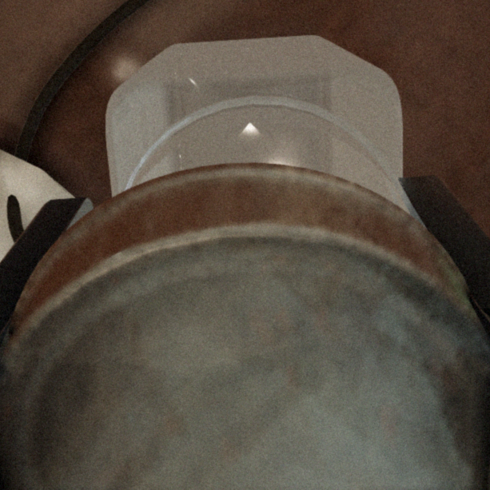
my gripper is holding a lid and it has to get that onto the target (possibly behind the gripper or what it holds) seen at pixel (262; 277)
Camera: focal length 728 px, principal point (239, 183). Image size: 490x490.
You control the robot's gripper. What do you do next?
Tilt the lid's rear end 11° toward the camera, pivoting on its leading end. Shift the lid 0.40 cm toward the camera. Then slide it straight on.
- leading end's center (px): (244, 374)
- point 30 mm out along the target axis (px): (266, 428)
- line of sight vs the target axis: 22°
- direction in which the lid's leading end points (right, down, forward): [-0.01, -0.43, 0.90]
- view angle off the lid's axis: 40°
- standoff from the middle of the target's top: 1.48 cm
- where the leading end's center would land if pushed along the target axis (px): (246, 309)
